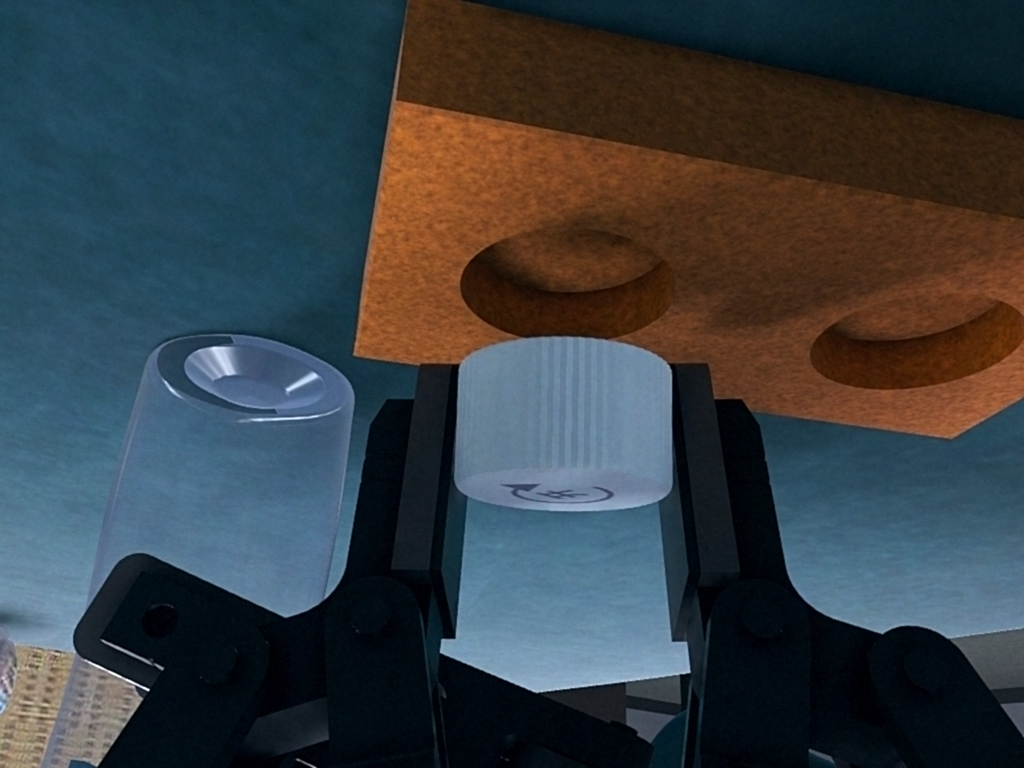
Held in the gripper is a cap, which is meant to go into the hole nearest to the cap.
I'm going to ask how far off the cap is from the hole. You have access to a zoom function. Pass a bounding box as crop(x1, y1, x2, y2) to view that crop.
crop(300, 20, 900, 620)
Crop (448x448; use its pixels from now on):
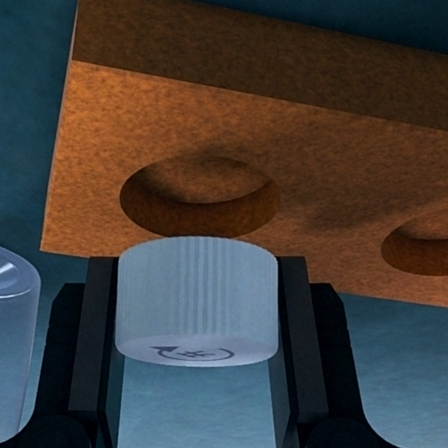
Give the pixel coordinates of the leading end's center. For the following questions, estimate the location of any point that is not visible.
(197, 263)
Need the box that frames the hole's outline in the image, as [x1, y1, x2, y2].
[119, 155, 281, 241]
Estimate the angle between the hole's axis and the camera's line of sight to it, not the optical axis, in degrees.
58
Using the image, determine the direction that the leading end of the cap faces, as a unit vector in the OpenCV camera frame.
[0.04, -0.95, 0.30]
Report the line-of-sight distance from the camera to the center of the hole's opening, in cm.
15.8 cm
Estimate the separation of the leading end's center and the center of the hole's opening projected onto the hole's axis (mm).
20
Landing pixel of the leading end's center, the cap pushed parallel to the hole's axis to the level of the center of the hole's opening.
(199, 181)
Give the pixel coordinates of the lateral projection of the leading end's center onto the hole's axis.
(198, 281)
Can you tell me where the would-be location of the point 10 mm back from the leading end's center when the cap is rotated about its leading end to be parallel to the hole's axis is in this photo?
(196, 308)
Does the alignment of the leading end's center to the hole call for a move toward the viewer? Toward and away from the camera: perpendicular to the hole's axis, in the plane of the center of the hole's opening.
no
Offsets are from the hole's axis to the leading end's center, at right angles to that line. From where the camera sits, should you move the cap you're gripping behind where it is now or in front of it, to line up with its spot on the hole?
Behind
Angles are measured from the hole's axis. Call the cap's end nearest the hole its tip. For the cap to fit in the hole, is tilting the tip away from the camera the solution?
Yes
